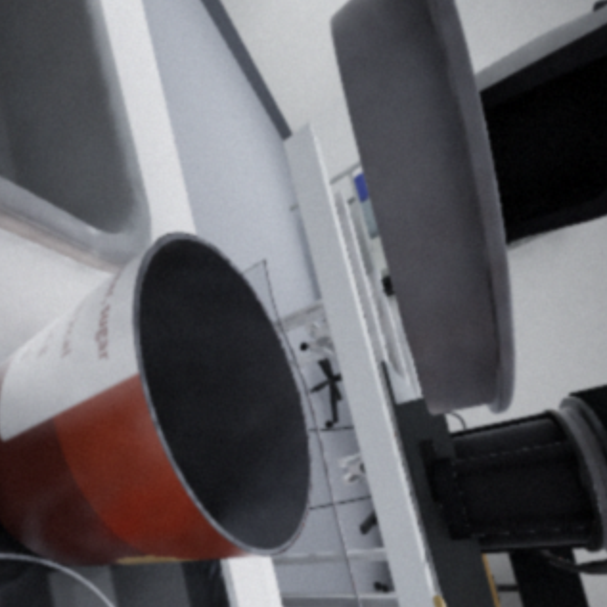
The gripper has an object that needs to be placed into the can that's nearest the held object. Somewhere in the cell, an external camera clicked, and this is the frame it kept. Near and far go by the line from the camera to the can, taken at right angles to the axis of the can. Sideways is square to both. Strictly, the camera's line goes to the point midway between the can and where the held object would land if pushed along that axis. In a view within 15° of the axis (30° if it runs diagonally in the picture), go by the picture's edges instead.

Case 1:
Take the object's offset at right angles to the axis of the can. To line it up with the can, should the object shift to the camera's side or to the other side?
the camera's side

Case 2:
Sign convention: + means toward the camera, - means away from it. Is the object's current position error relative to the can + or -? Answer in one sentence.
The error is -.

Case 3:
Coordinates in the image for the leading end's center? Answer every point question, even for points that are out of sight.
[386, 247]

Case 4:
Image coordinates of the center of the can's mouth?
[249, 394]

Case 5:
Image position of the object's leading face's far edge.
[393, 257]

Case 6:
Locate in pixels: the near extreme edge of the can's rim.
[168, 449]

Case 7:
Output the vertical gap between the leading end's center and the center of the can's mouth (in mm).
29.3 mm

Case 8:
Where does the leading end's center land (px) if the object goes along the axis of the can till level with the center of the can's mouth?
[243, 319]
